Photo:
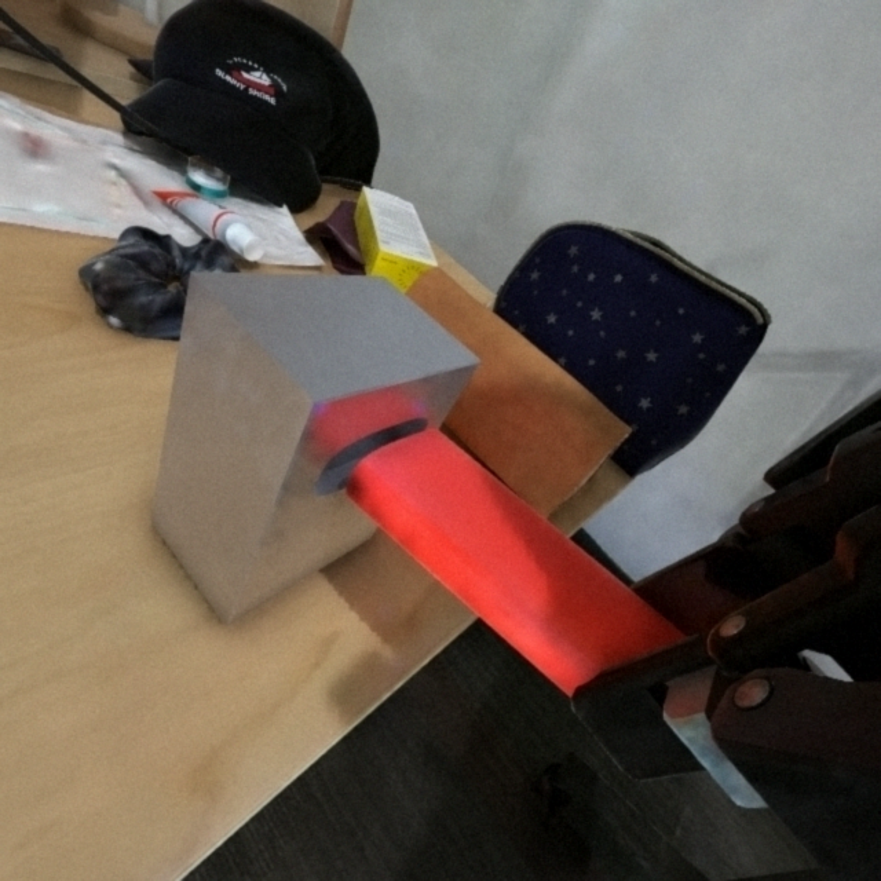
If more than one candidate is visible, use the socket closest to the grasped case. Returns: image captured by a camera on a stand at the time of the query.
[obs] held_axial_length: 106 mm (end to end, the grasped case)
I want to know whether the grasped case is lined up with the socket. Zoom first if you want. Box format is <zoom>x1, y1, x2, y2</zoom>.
<zoom>240, 270, 730, 760</zoom>
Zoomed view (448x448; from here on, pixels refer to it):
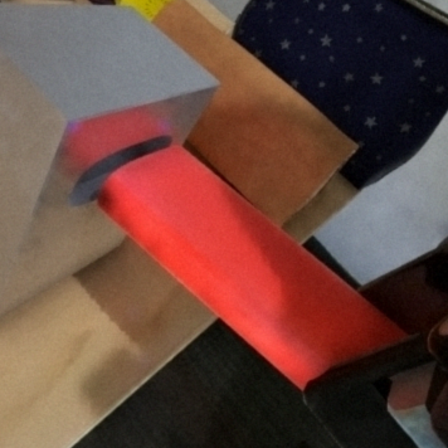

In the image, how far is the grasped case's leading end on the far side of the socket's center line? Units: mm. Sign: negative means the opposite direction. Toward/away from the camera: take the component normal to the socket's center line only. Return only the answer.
6.2

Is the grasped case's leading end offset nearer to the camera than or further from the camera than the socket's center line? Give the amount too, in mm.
6.2 mm further

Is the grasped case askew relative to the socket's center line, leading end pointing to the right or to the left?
Left

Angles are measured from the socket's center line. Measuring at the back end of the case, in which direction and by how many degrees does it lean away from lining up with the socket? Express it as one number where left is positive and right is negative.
-4.6°

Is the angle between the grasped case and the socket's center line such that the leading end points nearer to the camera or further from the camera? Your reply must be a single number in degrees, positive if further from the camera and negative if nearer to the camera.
5.6

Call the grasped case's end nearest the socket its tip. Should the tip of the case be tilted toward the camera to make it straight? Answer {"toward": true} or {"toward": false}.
{"toward": true}
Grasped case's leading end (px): (144, 174)
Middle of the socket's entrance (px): (125, 168)
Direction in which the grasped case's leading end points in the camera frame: [-0.73, -0.58, 0.36]
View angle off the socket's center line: 69.3°
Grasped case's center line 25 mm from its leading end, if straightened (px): (193, 225)
